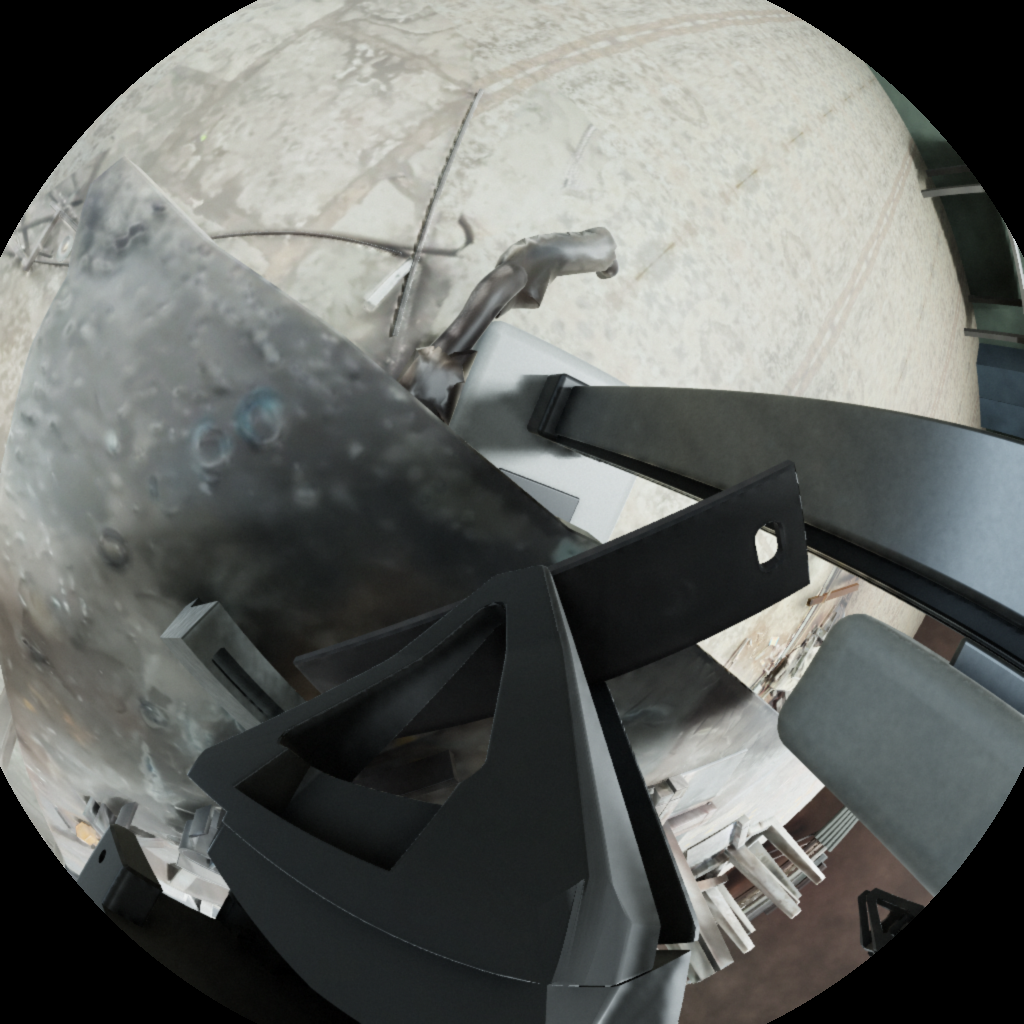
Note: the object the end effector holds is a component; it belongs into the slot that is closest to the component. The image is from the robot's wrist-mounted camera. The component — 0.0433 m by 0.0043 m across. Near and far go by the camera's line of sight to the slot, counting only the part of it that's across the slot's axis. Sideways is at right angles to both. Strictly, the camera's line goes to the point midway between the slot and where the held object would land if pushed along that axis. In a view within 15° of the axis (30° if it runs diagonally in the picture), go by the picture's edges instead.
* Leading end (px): (335, 703)
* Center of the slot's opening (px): (256, 696)
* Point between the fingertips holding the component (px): (557, 636)
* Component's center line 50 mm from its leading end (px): (459, 671)
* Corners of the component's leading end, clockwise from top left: (296, 655), (374, 735), (371, 744), (291, 664)
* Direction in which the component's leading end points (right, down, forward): [-0.90, 0.39, 0.17]
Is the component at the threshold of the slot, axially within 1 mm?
No
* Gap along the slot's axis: 35.3 mm
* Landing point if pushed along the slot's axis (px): (286, 695)
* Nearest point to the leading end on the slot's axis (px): (301, 706)
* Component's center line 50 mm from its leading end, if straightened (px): (447, 715)
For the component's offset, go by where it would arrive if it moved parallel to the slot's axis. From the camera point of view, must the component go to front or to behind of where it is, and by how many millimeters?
To front, 13.6 mm
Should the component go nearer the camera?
Yes
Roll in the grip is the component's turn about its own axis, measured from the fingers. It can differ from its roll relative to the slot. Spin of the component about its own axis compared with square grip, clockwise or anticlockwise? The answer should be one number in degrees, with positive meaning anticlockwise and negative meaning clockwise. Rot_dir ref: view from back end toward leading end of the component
-1.6
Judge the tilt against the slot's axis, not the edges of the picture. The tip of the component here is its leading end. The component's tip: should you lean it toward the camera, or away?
away
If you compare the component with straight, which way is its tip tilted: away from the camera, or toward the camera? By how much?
Toward the camera, 8.8 degrees
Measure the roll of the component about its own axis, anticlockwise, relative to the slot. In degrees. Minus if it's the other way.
-1.2
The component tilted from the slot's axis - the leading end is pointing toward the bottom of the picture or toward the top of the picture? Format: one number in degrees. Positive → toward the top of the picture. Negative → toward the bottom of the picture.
-15.1
